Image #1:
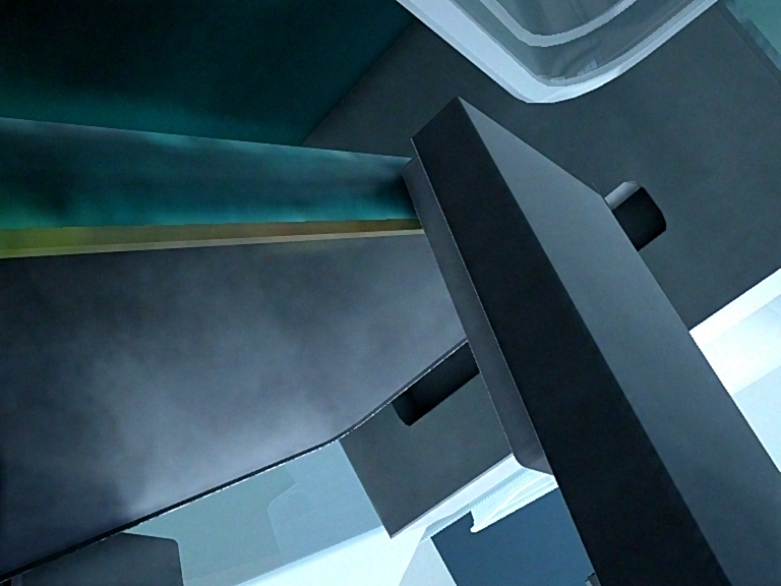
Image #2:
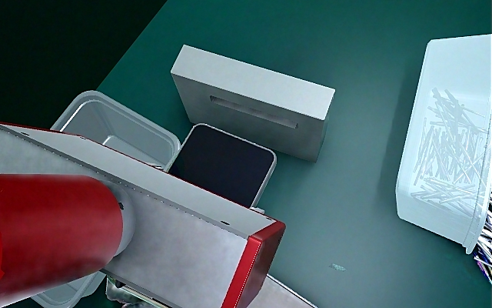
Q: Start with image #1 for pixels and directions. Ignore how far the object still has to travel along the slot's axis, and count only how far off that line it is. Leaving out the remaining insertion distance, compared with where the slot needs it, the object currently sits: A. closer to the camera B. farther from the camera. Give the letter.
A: A
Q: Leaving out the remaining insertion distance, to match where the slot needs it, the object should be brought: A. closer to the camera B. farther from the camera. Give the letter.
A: B
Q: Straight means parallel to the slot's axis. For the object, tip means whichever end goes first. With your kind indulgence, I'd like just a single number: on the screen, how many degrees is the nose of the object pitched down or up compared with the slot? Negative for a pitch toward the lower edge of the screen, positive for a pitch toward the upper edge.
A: +4°
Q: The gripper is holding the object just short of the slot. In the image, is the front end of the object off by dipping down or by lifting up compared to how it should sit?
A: up
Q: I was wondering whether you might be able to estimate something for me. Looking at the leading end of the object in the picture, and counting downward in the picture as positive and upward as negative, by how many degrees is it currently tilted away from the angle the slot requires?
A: -4°
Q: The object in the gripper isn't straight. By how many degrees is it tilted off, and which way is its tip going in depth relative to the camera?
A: 7°, tip away from the camera
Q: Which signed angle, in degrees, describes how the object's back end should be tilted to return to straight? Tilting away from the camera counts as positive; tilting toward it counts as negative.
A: +7°
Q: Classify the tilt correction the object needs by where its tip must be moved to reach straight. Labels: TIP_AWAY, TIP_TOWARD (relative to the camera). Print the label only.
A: TIP_TOWARD
